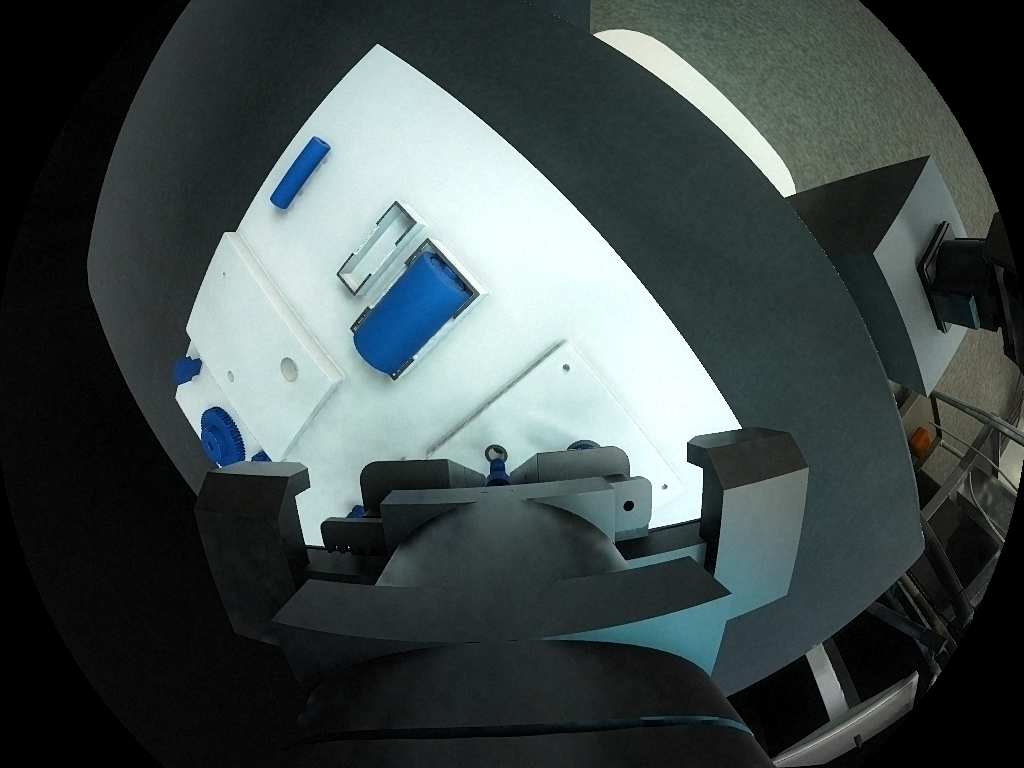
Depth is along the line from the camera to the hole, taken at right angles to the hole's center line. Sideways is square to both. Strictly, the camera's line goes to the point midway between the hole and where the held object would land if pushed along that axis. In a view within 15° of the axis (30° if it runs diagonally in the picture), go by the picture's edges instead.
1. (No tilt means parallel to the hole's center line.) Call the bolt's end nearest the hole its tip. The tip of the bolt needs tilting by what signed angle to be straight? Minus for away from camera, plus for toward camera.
+9°

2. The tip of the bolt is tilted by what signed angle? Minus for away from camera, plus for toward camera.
-9°

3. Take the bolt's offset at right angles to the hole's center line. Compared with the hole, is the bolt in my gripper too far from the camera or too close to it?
It's too far from the camera.

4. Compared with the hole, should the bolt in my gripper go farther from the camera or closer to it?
It should go closer to the camera.

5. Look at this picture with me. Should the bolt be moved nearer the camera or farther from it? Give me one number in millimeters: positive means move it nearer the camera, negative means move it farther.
+1 mm

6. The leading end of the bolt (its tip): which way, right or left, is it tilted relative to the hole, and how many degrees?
Left, 10°

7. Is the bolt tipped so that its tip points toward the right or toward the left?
Its tip points toward the left.

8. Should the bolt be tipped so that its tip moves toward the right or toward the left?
Its tip should move toward the right.

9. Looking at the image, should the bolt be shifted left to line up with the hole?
Yes

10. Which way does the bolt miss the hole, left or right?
right

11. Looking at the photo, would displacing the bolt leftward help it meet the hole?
Yes
